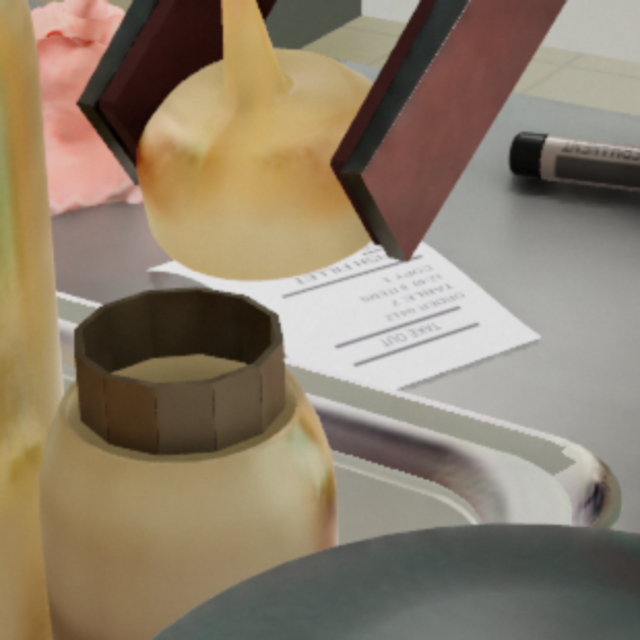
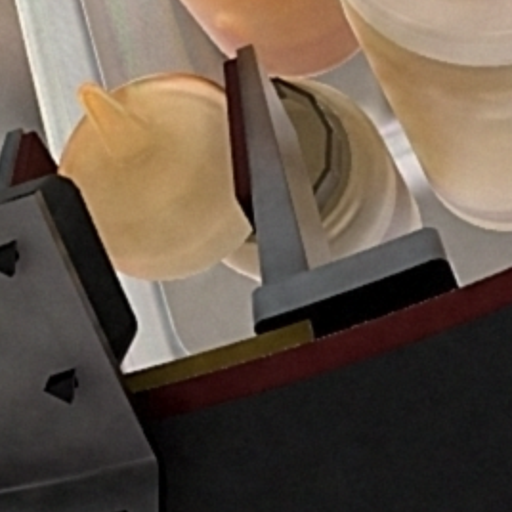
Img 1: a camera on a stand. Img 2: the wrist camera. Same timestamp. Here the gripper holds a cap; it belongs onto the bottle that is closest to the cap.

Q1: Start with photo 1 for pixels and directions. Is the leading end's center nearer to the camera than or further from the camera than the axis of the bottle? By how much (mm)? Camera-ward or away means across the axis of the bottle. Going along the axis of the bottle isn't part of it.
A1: 0 mm

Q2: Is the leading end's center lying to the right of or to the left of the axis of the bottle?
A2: right

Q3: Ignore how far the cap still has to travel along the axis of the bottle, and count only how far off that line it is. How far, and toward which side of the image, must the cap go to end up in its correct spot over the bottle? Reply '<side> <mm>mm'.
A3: left 17mm

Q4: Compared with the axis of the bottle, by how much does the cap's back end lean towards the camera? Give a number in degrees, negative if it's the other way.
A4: 13

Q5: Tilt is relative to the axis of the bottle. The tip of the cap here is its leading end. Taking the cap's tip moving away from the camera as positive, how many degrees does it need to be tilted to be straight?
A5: -13°

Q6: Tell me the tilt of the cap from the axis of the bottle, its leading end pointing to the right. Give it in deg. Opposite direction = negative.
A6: 8

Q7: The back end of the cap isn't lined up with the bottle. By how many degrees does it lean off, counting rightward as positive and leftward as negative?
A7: -8°
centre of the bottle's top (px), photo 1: (177, 334)
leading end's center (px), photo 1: (276, 201)
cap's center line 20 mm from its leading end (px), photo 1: (257, 101)
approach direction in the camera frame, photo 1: [0.05, 0.86, 0.50]
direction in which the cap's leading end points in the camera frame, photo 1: [0.19, 0.72, 0.67]
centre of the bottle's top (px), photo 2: (254, 150)
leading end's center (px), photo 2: (176, 189)
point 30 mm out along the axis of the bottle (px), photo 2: (218, 115)
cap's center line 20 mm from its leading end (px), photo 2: (135, 144)
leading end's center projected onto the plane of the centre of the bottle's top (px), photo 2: (210, 210)
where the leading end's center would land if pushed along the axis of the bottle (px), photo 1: (279, 330)

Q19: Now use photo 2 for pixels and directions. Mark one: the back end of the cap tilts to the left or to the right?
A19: left

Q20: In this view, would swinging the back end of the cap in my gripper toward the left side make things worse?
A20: Yes
